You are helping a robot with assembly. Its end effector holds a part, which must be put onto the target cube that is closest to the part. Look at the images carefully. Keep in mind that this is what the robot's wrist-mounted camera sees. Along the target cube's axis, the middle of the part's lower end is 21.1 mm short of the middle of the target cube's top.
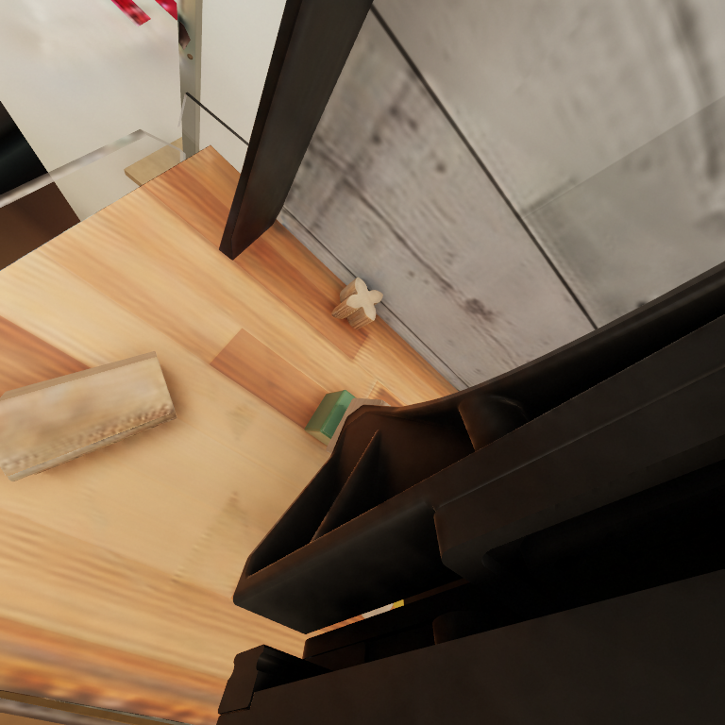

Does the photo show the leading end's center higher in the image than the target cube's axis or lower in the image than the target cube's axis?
Lower

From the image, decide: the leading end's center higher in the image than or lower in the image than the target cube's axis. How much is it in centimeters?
Lower, 0.7 cm

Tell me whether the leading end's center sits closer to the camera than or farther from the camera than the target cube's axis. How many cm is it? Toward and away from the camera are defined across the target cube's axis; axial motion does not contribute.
Closer, 0.5 cm

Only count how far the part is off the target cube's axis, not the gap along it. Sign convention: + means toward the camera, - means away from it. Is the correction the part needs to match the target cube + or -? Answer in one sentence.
The correction is -.

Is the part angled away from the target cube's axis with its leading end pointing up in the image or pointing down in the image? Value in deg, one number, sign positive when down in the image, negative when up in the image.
-6

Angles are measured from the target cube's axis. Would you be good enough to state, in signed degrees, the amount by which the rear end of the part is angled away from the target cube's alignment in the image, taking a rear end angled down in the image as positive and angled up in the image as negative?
+6°

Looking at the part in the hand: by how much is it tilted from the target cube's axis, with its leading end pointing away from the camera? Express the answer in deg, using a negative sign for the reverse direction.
+3

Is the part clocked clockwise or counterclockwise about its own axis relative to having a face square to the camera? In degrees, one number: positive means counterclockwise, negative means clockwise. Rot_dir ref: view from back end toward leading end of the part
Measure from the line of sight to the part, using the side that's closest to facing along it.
-10

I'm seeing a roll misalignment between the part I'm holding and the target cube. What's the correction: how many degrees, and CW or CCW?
4° CW

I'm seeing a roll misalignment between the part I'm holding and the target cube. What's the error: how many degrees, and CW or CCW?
4° CCW
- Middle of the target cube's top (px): [351, 422]
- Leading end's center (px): [361, 436]
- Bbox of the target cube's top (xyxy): [319, 388, 378, 456]
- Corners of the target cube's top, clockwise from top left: [345, 388], [378, 414], [356, 456], [319, 431]
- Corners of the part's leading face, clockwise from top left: [352, 397], [393, 424], [370, 474], [324, 450]
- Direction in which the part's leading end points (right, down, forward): [-0.47, 0.08, 0.88]
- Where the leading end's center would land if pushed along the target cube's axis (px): [343, 434]
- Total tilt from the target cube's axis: 6°
